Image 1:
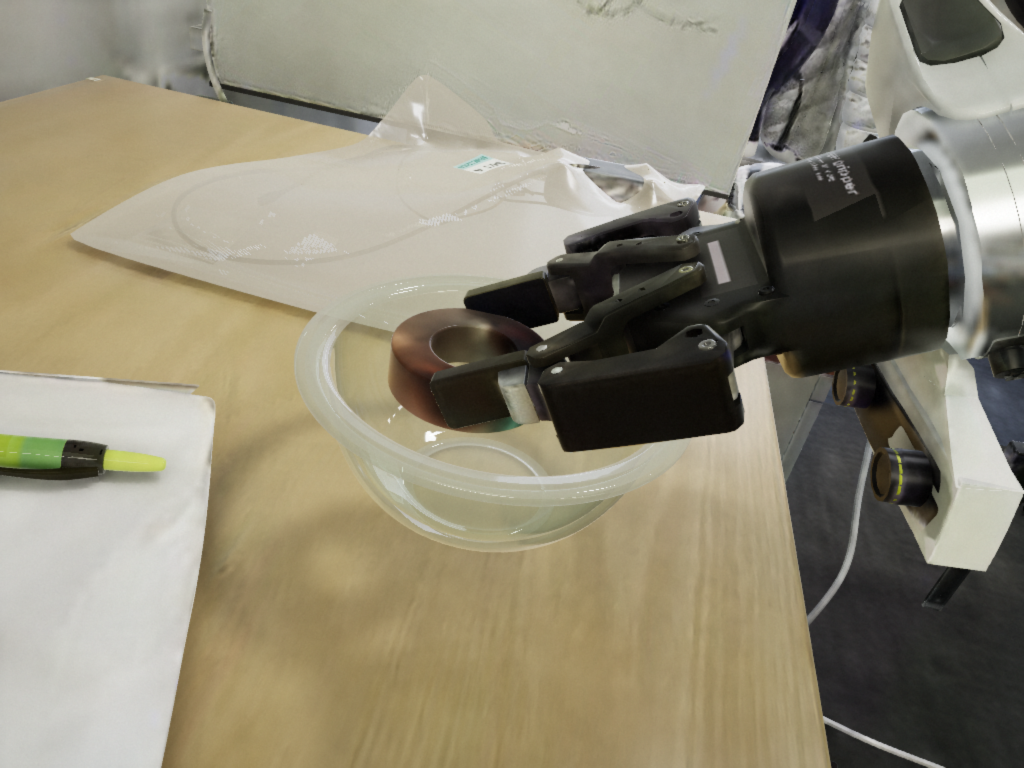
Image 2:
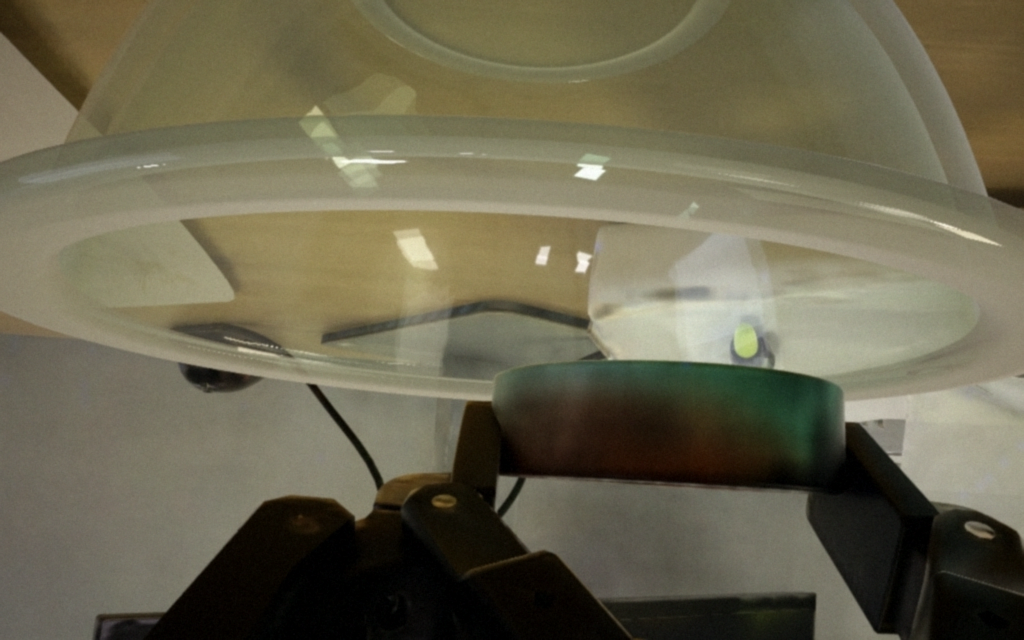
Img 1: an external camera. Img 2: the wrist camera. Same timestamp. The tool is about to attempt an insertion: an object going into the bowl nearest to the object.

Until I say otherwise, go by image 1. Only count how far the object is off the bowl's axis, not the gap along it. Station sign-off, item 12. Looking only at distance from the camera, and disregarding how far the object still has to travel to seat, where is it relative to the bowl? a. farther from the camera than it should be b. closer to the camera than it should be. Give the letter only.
b
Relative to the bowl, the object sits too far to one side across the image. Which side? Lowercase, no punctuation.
left
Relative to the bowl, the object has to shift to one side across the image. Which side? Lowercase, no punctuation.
right
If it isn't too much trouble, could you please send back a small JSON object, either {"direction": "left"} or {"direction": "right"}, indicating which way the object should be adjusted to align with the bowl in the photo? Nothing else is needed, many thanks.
{"direction": "right"}
